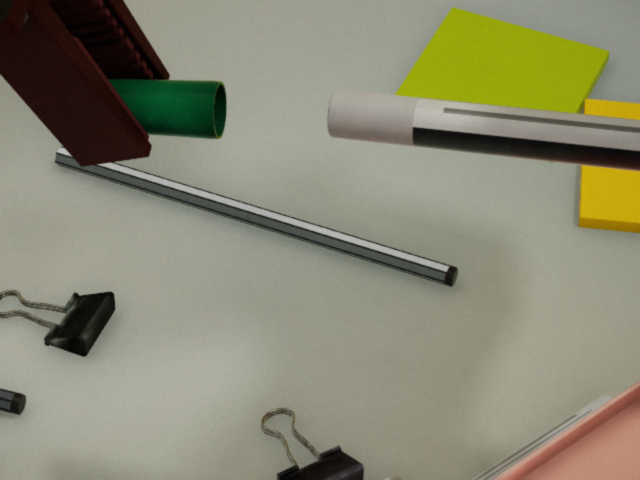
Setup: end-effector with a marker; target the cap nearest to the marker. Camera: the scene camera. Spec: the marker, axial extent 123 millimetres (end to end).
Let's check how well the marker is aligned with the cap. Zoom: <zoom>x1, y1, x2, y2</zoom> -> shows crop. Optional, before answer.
<zoom>180, 0, 540, 360</zoom>
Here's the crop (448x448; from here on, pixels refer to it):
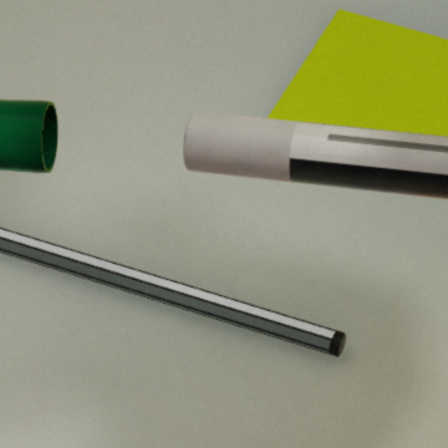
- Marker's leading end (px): [189, 140]
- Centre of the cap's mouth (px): [49, 137]
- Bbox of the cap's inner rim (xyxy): [42, 105, 57, 169]
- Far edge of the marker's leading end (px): [196, 141]
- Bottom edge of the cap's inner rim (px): [48, 169]
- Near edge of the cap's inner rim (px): [42, 137]
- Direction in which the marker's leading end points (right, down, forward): [-0.97, -0.12, 0.23]
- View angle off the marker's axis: 77°
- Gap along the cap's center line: 31.2 mm
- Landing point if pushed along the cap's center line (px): [52, 134]

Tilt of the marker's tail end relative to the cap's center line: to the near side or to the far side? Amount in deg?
4° to the near side

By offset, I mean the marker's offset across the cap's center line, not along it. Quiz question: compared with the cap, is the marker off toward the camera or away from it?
Away from it

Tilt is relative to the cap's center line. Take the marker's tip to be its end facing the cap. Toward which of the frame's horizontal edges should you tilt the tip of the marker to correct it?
Toward the bottom edge

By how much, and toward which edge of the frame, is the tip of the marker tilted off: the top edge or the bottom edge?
3° toward the top edge
